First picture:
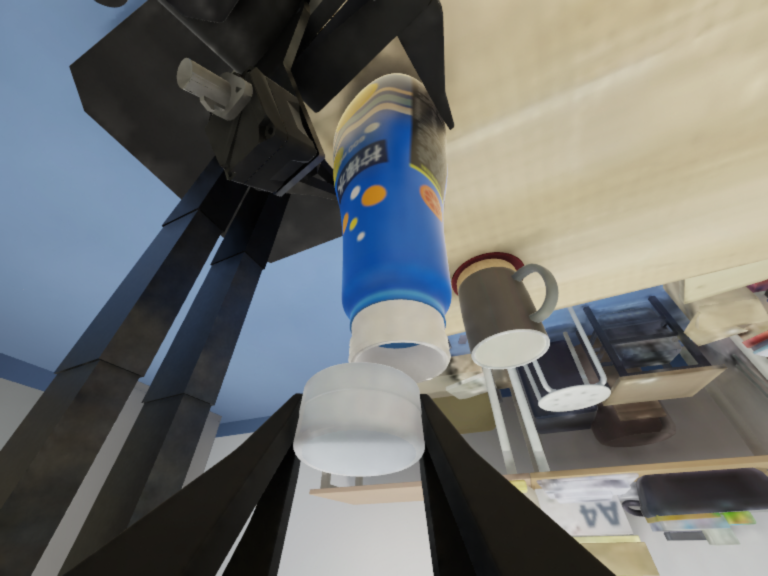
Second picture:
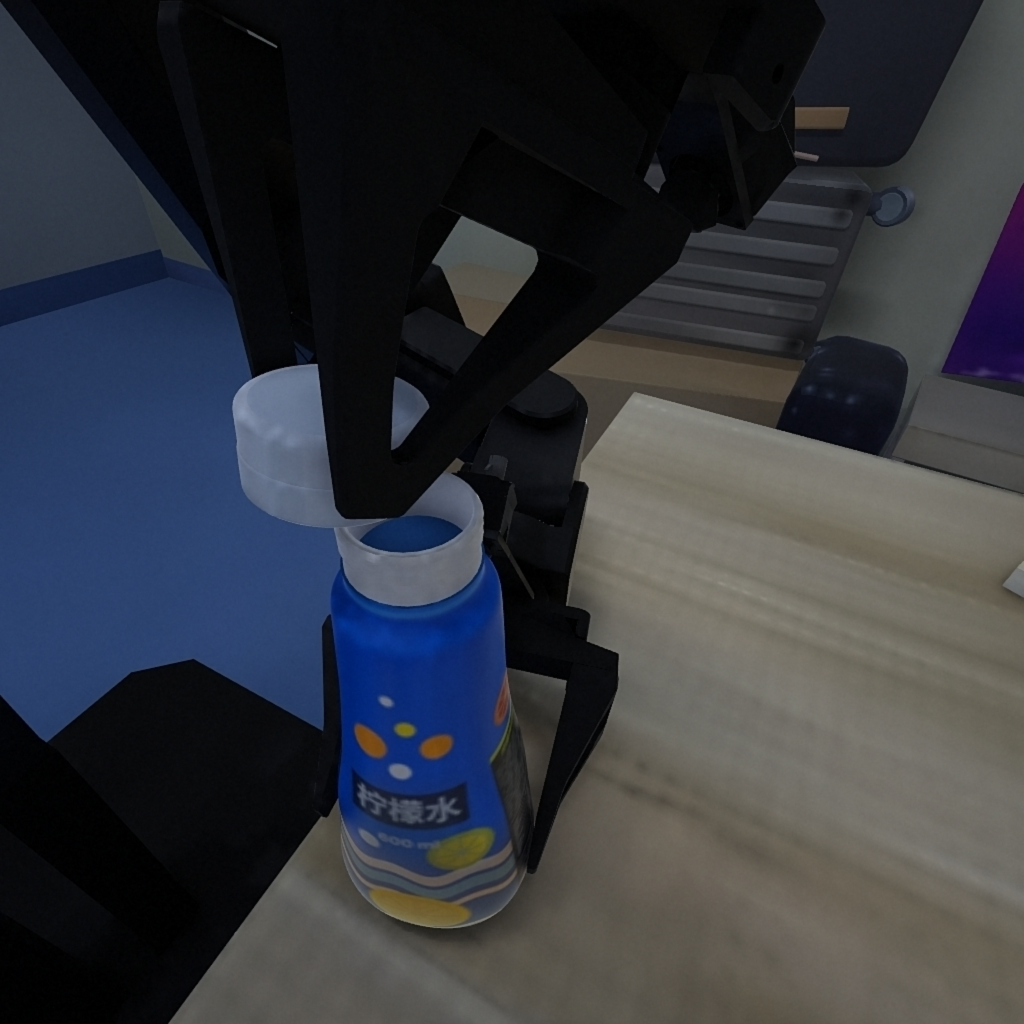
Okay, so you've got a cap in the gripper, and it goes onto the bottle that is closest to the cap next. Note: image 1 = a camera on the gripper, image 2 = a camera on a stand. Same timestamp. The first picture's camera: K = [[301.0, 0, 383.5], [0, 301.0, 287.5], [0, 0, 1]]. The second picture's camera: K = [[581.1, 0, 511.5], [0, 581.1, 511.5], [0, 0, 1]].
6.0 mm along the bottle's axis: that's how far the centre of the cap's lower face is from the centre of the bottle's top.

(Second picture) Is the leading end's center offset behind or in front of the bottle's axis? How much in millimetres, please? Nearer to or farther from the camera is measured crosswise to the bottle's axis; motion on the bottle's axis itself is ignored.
behind, 7.7 mm
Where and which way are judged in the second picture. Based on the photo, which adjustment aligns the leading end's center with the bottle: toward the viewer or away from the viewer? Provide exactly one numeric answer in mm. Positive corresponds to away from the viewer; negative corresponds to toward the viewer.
-7.7
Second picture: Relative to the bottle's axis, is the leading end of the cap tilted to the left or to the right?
left
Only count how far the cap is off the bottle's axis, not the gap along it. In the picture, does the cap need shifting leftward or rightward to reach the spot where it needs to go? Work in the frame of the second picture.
It needs shifting rightward.
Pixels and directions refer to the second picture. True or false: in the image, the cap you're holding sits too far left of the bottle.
True
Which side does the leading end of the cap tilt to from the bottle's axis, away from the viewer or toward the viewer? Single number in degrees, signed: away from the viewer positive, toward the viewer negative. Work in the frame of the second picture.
-3
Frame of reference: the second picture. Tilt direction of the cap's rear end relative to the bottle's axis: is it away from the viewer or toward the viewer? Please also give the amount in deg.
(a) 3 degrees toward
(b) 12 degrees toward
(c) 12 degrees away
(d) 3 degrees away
d
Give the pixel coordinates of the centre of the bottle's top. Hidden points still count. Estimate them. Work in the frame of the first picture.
(399, 365)
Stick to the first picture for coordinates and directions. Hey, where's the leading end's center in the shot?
(362, 395)
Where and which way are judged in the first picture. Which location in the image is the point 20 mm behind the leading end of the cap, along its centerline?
(359, 455)
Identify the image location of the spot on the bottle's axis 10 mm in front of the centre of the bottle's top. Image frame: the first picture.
(401, 393)
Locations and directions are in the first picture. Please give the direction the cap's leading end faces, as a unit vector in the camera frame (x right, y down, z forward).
[-0.01, -0.65, 0.76]
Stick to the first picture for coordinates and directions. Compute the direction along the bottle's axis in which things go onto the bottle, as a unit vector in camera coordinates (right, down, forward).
[-0.01, -0.76, 0.66]
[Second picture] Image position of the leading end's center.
(337, 476)
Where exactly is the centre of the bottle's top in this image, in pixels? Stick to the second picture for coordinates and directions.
(409, 508)
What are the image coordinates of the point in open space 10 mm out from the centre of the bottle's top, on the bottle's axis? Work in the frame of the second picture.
(405, 473)
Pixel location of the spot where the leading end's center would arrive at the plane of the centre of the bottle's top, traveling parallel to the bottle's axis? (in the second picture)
(341, 496)
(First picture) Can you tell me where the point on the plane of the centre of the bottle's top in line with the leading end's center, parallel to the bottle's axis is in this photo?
(362, 379)
